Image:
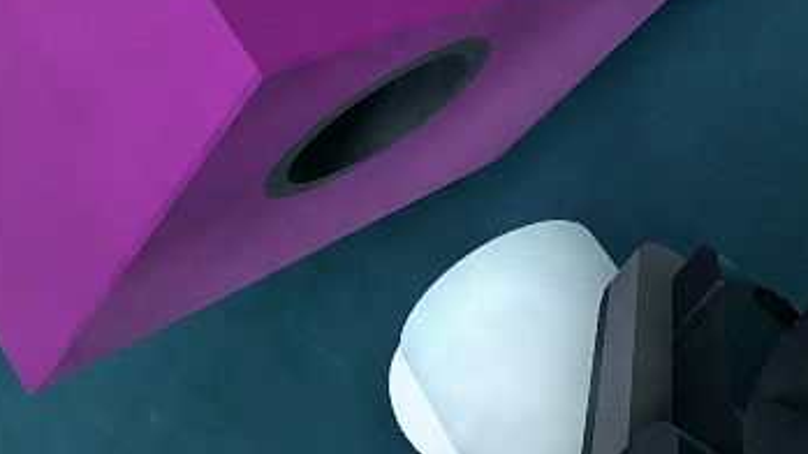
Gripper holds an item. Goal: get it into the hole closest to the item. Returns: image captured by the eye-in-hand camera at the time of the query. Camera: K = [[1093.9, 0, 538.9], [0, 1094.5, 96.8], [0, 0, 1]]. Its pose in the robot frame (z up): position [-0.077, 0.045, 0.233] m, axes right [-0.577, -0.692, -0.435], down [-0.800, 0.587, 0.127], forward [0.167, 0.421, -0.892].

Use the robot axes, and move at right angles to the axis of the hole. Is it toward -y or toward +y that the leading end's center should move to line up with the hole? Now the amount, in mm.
+y, 1.2 mm

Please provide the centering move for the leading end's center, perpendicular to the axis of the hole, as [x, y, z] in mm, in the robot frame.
[0.0, 1.2, -2.6]

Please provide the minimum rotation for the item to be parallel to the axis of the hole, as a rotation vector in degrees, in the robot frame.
[0, -21, -12]

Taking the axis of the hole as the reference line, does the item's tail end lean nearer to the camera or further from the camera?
nearer

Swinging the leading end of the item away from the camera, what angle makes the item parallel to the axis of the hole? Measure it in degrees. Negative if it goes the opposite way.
-24

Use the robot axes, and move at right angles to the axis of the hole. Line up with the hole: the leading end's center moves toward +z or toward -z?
-z

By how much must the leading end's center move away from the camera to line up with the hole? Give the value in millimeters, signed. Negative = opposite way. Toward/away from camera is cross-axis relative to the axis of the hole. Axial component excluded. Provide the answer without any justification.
2.8

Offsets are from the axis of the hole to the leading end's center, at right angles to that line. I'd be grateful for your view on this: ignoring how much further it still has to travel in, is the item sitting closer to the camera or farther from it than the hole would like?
closer

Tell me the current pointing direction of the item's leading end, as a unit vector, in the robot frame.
[0.91, 0.21, -0.36]

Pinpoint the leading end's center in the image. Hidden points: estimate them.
(500, 298)

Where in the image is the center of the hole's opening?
(381, 119)

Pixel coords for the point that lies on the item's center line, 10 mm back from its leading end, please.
(546, 368)

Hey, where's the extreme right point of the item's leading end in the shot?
(591, 235)

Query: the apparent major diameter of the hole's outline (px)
220 px

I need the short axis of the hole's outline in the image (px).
51 px

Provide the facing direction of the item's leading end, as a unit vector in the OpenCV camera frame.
[-0.51, -0.65, 0.56]

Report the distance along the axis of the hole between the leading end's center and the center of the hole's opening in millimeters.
25.4 mm

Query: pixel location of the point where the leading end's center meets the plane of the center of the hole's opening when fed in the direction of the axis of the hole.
(375, 116)

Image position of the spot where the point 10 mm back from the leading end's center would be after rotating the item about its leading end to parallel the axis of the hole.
(551, 372)
